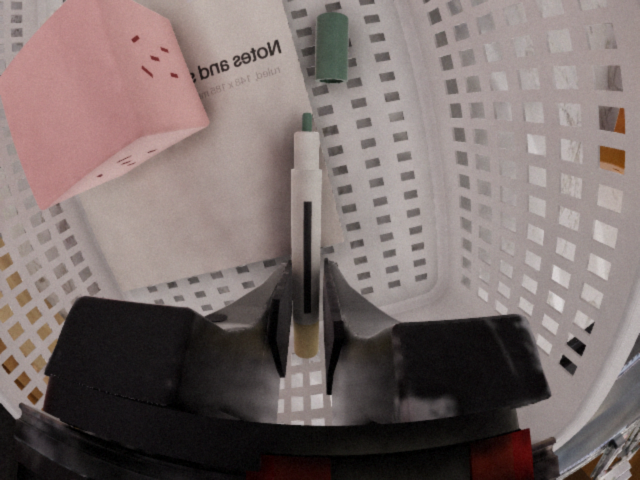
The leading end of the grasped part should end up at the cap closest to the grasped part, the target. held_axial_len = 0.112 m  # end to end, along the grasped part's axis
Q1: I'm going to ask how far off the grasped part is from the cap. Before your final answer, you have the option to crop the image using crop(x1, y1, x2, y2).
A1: crop(230, 20, 380, 170)
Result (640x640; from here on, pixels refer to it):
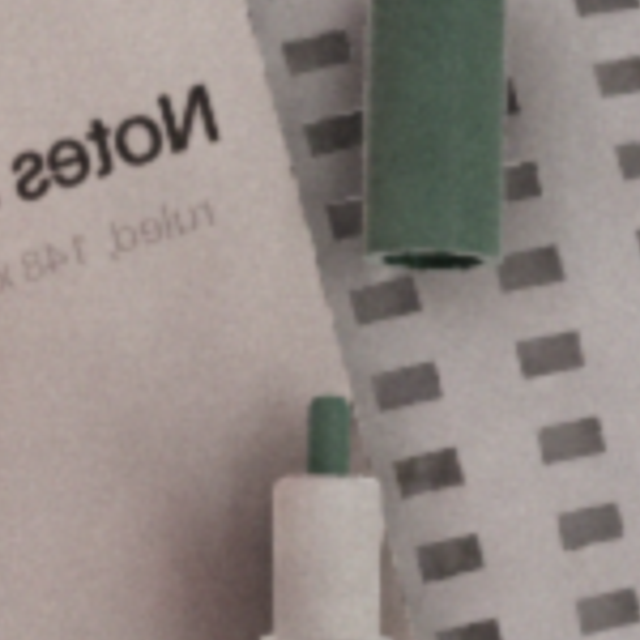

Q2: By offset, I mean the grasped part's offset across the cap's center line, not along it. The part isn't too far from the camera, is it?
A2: No, it isn't.

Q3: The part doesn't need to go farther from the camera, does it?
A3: Yes, it does.

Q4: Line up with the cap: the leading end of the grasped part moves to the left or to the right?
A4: right

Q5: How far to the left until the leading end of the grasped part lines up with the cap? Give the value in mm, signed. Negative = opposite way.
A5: -9.6
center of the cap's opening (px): [433, 260]
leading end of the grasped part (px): [329, 393]
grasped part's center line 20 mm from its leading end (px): [326, 605]
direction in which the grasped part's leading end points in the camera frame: [0.02, -0.95, -0.31]
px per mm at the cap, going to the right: 10.2
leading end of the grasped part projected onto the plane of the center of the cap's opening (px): [331, 244]
